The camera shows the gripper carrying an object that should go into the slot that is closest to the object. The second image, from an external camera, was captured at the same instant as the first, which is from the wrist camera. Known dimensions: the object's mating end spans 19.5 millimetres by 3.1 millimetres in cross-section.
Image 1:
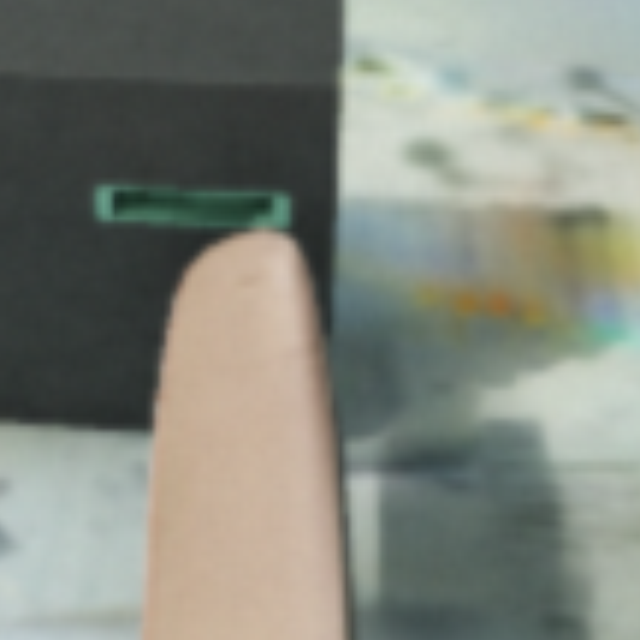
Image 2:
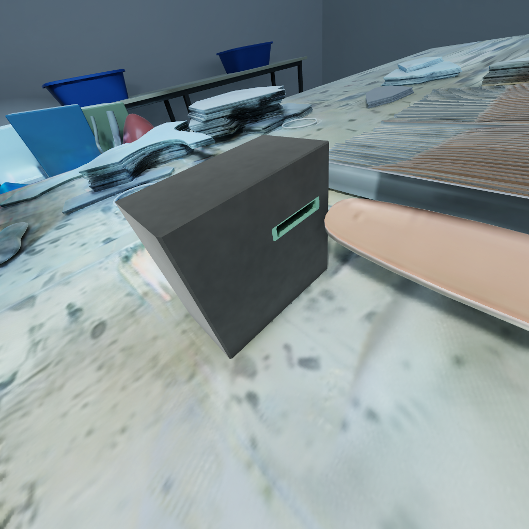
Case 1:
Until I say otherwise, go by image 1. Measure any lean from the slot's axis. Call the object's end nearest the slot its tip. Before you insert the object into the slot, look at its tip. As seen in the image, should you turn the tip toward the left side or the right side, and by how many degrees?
The right side, 5 degrees

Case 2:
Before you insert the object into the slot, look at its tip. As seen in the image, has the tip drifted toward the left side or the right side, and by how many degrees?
The left side, 5 degrees

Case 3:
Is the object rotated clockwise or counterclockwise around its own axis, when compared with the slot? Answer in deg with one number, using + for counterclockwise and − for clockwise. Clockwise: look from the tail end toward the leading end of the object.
22

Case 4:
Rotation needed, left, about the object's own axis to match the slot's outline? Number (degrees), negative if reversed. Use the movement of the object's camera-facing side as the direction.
-22

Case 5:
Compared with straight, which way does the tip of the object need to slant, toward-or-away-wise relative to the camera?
Away from the camera

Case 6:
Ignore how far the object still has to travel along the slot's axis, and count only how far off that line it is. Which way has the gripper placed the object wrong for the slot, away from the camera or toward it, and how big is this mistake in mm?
Toward the camera, 1.3 mm.

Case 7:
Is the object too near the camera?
Yes
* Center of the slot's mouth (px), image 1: (193, 207)
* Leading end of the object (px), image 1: (242, 244)
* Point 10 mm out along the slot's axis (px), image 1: (185, 254)
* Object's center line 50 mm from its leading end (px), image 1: (248, 559)
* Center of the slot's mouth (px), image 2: (297, 217)
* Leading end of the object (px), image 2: (329, 213)
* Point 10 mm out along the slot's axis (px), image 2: (321, 226)
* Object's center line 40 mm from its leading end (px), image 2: (473, 261)
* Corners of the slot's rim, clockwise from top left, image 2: (276, 227), (315, 199), (316, 209), (277, 237)
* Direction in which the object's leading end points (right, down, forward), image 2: [-0.75, -0.41, 0.52]
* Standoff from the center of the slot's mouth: 8.1 mm
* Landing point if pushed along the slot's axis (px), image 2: (310, 207)
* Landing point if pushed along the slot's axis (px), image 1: (247, 207)

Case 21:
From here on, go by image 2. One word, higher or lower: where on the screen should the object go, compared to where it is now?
lower

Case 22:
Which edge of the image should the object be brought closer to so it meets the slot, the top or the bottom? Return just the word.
bottom
